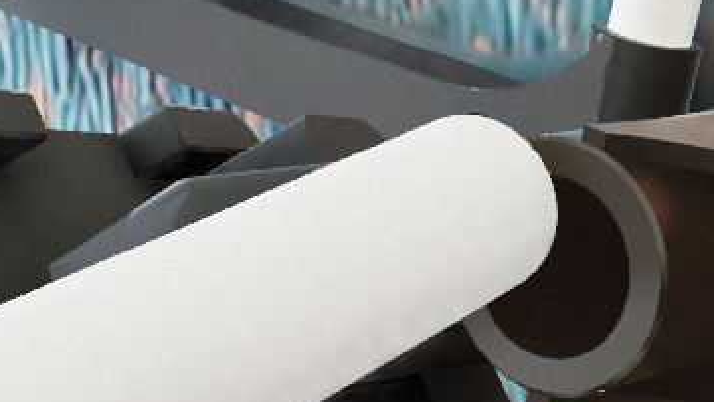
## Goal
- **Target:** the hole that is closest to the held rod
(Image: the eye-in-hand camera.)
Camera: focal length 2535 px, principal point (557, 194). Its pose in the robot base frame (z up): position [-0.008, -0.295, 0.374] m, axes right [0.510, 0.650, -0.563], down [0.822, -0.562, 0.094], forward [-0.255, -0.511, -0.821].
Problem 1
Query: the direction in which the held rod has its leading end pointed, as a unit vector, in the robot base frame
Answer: [-0.20, -0.07, -0.98]
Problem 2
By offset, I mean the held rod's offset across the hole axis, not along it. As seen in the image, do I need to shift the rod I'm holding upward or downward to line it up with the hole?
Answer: downward
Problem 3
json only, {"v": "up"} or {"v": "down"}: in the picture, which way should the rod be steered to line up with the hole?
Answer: {"v": "down"}
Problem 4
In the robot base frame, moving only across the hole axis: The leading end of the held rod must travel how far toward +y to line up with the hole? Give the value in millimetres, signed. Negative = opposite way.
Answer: 0.8
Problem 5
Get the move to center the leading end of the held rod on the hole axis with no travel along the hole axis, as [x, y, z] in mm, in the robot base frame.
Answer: [6.5, 0.8, 0.0]
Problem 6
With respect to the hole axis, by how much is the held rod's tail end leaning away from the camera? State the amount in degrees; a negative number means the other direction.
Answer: -9
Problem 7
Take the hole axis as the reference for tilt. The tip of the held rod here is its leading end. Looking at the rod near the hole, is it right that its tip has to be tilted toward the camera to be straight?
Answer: Yes
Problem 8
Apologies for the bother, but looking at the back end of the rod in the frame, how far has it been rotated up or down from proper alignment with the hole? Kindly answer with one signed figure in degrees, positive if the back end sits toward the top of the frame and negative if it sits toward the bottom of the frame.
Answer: -9°
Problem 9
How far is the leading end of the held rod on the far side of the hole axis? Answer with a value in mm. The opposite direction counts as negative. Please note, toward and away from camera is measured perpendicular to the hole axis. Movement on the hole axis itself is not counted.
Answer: 3.5
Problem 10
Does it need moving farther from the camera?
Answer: No.
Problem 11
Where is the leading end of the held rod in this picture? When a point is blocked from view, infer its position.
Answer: (473, 204)
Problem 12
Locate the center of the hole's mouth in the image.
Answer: (551, 267)
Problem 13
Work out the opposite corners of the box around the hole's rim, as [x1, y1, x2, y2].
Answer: [477, 174, 629, 359]
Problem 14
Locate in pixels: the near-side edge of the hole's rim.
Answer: (628, 254)
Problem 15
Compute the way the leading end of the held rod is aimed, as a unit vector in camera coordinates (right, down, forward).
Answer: [0.40, -0.21, 0.89]
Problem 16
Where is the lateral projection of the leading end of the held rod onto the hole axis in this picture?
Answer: (525, 272)
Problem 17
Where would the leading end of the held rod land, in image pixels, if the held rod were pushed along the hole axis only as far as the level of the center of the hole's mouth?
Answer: (499, 200)
